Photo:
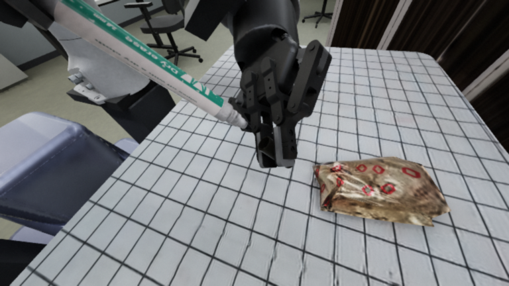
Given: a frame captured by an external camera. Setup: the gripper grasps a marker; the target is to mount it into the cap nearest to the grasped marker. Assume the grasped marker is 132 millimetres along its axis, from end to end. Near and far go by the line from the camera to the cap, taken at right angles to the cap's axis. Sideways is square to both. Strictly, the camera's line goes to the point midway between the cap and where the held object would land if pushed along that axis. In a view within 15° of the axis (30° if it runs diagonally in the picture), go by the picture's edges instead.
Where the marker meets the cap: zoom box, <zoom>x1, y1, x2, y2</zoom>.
<zoom>200, 80, 300, 180</zoom>
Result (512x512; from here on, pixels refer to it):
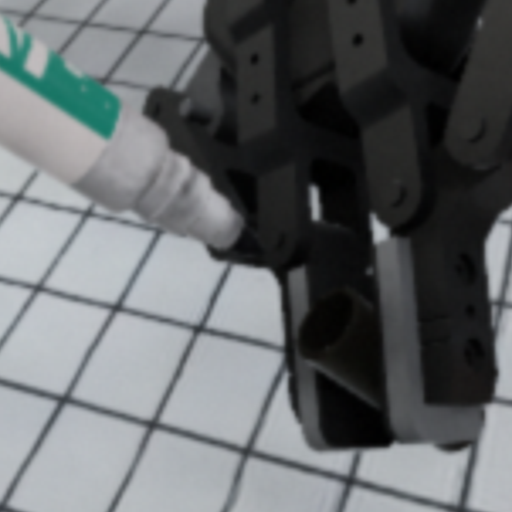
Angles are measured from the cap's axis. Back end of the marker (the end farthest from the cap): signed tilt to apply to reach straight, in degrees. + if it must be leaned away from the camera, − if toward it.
4°
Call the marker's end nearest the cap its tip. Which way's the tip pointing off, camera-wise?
Away from the camera.
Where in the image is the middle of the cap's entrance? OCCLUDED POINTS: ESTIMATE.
x=326, y=322
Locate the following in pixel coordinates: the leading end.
x=263, y=253
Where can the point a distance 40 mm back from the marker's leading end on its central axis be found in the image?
x=72, y=130
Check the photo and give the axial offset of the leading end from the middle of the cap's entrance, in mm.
18.2 mm
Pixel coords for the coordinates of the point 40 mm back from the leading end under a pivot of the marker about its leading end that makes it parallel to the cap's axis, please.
x=81, y=109
